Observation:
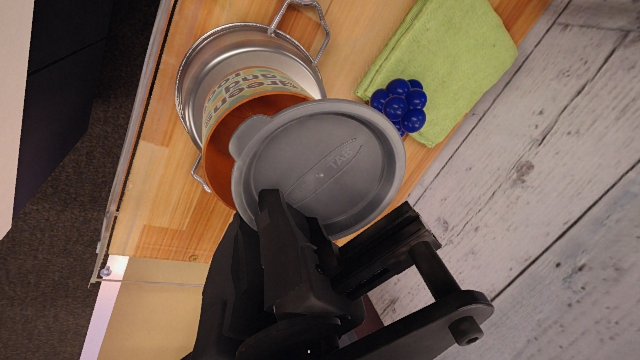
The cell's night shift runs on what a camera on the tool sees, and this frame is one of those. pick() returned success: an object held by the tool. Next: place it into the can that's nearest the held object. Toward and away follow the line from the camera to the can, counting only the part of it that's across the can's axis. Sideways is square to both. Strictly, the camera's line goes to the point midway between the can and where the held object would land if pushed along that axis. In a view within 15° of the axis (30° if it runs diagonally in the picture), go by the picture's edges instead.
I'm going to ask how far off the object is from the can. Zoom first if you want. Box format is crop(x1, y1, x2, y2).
crop(130, 50, 420, 340)
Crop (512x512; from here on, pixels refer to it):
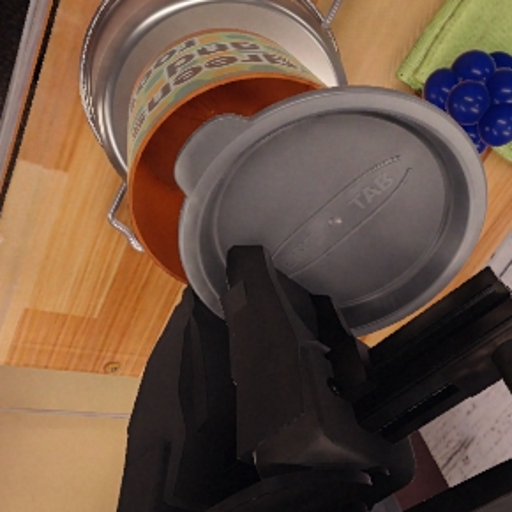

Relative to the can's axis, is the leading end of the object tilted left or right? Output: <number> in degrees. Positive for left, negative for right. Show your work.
Leading end at (335, 221)
10 mm back along its center line: (345, 250)
If it were straight, that would be at (351, 247)
The difference has a component of 6.1 px left
At about 4.87 px/mm, that's 6.1 / 4.87 = 1.3 mm
Its back end leans asin(1.3 / 10) = 7° that way, so its leading end points right
Answer: -7

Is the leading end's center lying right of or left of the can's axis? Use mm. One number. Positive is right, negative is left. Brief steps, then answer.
Leading end at (335, 221), can at (262, 198)
Gap along the axis ≈ 21.4 mm
Pushed straight in, it lands at (307, 178)
Its miss has a component of 49.1 px right
Scale that way ≈ 3.94 px/mm
Offset = 49.1 / 3.94 = 12.5 mm
Answer: 12.5

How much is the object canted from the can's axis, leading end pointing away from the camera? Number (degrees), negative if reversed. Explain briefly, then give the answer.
Leading end at (335, 221)
10 mm back along its center line: (345, 250)
If it were straight, that would be at (351, 247)
The difference has a component of 0.3 px farther from the camera
At about 3.67 px/mm, that's 0.3 / 3.67 = 0.1 mm
Its back end leans asin(0.1 / 10) = 1° that way, so its leading end points closer to the camera
Answer: -1
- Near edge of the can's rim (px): (200, 92)
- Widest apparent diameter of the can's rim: 245 px
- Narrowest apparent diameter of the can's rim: 209 px
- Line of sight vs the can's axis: 32°
